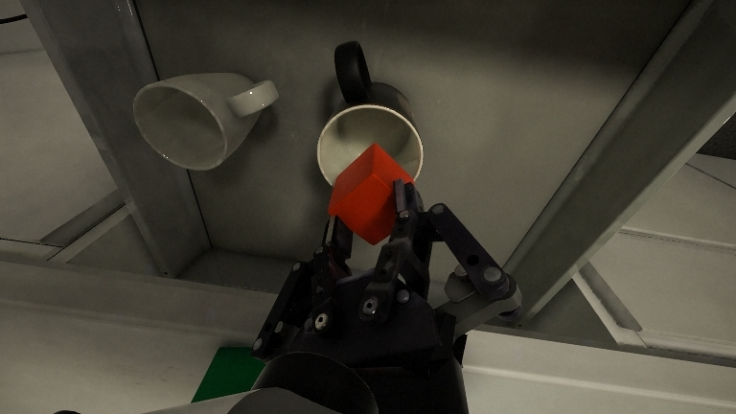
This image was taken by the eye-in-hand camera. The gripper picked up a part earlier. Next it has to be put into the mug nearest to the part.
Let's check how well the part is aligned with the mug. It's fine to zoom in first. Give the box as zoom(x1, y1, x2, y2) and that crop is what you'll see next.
zoom(330, 70, 550, 290)
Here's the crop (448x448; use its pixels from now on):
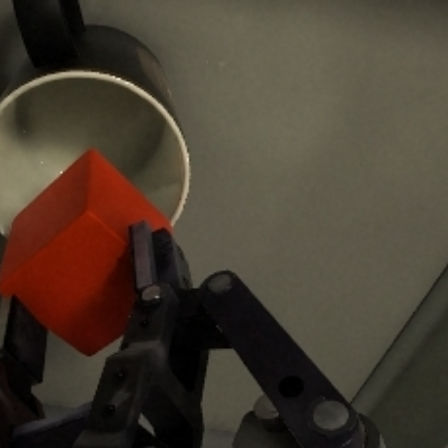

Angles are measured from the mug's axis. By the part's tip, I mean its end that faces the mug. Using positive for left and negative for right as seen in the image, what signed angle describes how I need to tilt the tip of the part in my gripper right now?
-2°

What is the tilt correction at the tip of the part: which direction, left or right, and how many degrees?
Right, 2°

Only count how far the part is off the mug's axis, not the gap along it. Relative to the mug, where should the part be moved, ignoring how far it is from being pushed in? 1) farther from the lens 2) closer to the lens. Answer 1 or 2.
2

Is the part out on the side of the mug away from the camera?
Yes

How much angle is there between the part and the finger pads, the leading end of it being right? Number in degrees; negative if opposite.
0

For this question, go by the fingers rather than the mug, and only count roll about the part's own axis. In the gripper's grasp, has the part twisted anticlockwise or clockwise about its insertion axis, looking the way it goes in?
Anticlockwise

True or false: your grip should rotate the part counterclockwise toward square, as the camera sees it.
False

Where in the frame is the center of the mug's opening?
(80, 182)

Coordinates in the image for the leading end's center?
(91, 220)

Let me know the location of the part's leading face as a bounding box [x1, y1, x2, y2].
[12, 144, 172, 282]

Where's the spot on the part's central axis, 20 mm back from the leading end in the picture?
(91, 246)

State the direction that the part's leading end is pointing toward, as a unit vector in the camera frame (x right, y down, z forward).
[0.04, -0.62, 0.79]

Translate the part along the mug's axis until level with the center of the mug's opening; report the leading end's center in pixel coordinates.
(92, 218)

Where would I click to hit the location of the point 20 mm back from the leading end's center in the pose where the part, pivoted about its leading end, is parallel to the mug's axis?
(89, 245)

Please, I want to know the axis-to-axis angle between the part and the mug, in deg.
2
